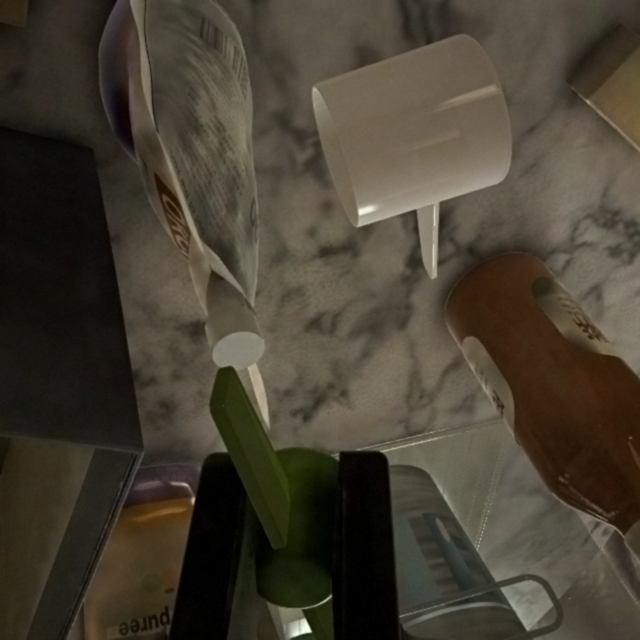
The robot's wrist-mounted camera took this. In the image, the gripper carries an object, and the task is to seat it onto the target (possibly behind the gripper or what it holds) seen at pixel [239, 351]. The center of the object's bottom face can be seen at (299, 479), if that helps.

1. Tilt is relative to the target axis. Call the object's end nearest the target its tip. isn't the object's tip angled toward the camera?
no
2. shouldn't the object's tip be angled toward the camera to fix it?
yes
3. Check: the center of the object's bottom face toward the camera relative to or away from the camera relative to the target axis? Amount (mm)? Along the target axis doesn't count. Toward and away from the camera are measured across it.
5.2 mm away
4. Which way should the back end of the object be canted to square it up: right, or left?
It should be canted right.
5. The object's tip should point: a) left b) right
a
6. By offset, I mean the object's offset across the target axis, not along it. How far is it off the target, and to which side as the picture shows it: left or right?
3.5 mm to the right
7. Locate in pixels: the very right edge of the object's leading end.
(351, 473)
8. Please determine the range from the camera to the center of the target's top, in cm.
13.9 cm
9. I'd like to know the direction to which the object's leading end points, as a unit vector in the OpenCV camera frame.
[0.03, -0.55, 0.84]
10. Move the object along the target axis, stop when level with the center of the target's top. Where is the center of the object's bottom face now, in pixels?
(262, 364)
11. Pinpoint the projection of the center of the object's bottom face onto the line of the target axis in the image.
(273, 468)
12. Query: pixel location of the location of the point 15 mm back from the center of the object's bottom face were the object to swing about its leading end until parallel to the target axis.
(325, 560)
